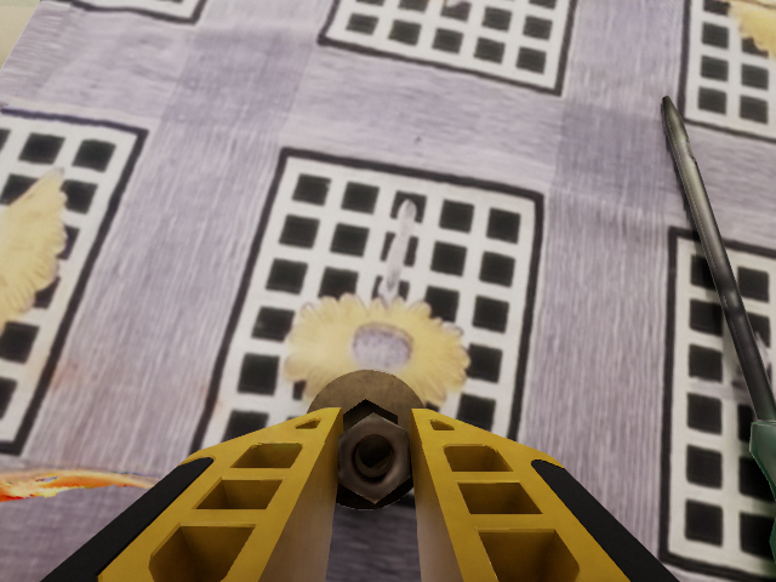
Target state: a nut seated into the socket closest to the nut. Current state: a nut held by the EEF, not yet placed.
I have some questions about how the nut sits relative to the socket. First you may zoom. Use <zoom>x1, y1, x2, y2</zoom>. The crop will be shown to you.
<zoom>270, 390, 460, 580</zoom>
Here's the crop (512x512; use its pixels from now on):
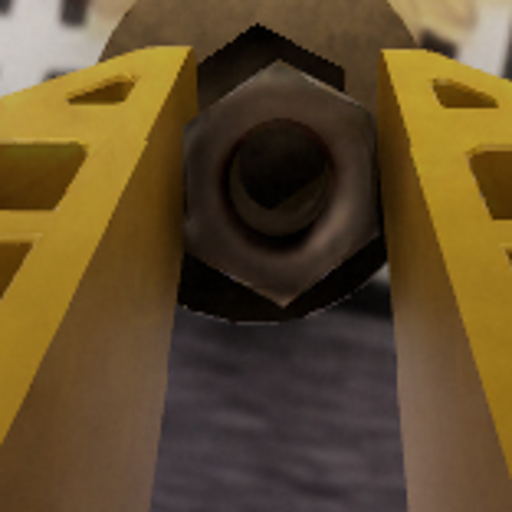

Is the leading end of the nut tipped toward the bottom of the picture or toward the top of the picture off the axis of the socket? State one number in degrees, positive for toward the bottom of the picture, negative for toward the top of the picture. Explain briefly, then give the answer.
Leading end at (281, 162)
10 mm back along its center line: (279, 176)
If it were straight, that would be at (279, 190)
The difference has a component of 13.1 px toward the top of the picture
At about 11.14 px/mm, that's 13.1 / 11.14 = 1.2 mm
Its rear end leans asin(1.2 / 10) = 7° that way, so its leading end points toward the bottom of the picture
Answer: 7

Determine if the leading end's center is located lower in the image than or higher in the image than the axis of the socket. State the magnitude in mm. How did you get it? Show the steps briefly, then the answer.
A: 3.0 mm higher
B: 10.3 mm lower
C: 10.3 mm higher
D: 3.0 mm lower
Leading end at (281, 162), socket at (260, 127)
Gap along the axis ≈ 2.4 mm
Pushed straight in, it lands at (282, 156)
Its miss has a component of 29.0 px toward the bottom of the picture
Scale that way ≈ 9.66 px/mm
Offset = 29.0 / 9.66 = 3.0 mm
Answer: D

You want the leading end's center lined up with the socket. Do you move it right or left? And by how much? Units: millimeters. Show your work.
Leading end at (281, 162), socket at (260, 127)
Gap along the axis ≈ 2.4 mm
Pushed straight in, it lands at (282, 156)
Its miss has a component of 22.4 px right
Scale that way ≈ 8.98 px/mm
Offset = 22.4 / 8.98 = 2.5 mm
Answer: 2.5 mm left
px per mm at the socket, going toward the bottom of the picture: 9.6
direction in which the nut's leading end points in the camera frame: [-0.02, 0.32, 0.95]
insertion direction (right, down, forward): [-0.02, 0.21, 0.98]
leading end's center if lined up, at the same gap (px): (259, 132)
